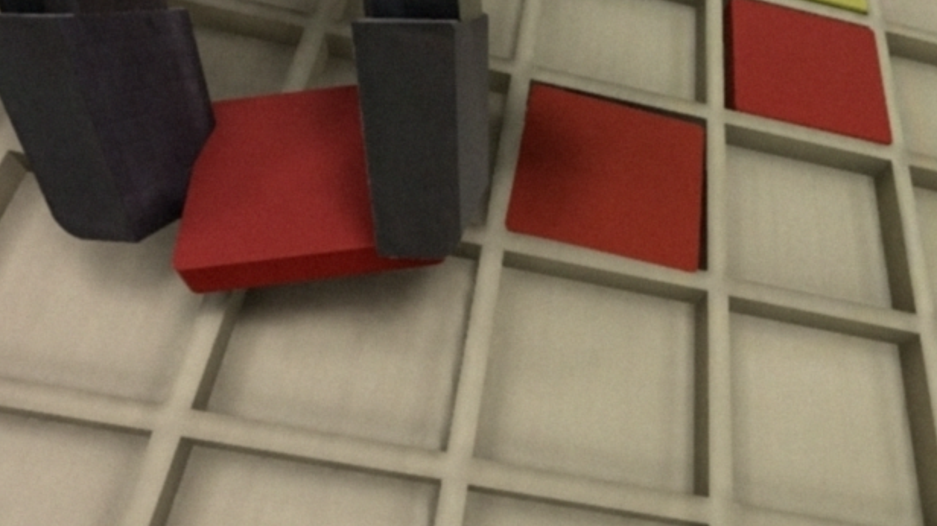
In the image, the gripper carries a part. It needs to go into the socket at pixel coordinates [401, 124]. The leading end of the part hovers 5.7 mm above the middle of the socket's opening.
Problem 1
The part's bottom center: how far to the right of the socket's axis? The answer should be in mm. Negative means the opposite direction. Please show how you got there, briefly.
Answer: Bottom at (323, 190), socket at (401, 124)
Gap along the axis ≈ 5.7 mm
Pushed straight in, it lands at (329, 221)
Its miss has a component of 79.9 px left
Scale that way ≈ 8.09 px/mm
Offset = 79.9 / 8.09 = 9.9 mm
Answer: -9.9

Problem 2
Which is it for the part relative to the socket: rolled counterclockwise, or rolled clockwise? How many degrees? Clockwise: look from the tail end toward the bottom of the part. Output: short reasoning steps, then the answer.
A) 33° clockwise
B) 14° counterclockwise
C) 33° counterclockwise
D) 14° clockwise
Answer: Across its bottom, its midline runs from (207, 204) to (438, 176)
Matched to the socket, that would run from (214, 184) to (437, 195)
So it's rolled about 14° counterclockwise
Answer: B

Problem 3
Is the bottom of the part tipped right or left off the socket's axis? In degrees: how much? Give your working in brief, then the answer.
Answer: Bottom at (323, 190)
10 mm back along its center line: (290, 107)
If it were straight, that would be at (309, 119)
The difference has a component of 18.1 px left
At about 10.95 px/mm, that's 18.1 / 10.95 = 1.7 mm
Its tail end leans asin(1.7 / 10) = 10° that way, so its bottom points right
Answer: right, 10°

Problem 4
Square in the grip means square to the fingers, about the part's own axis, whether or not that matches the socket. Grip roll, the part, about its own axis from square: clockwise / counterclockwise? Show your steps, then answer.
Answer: Across its bottom, its midline runs from (207, 204) to (438, 176)
Square in the fingers, that would run from (213, 185) to (437, 194)
So it's rolled about 13° counterclockwise
Answer: counterclockwise

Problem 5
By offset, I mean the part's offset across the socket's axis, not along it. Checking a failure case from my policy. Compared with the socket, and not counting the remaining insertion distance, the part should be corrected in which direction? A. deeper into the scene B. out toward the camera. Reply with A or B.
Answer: A

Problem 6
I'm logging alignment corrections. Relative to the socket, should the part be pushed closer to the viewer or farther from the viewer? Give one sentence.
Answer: It should be pushed farther from the viewer.

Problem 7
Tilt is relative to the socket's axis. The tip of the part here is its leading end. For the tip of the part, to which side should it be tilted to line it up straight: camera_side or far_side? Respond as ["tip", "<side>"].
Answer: ["tip", "far_side"]

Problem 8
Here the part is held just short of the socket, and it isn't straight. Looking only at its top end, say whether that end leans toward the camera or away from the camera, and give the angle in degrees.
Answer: Away from the camera, 11°

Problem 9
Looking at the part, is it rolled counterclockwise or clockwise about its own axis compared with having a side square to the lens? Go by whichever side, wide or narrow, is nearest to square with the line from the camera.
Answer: clockwise

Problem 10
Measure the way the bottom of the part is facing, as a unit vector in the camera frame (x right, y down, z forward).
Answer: [0.05, 0.50, 0.86]

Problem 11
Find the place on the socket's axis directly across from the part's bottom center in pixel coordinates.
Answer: (400, 88)

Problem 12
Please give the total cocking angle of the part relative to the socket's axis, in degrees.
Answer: 14°
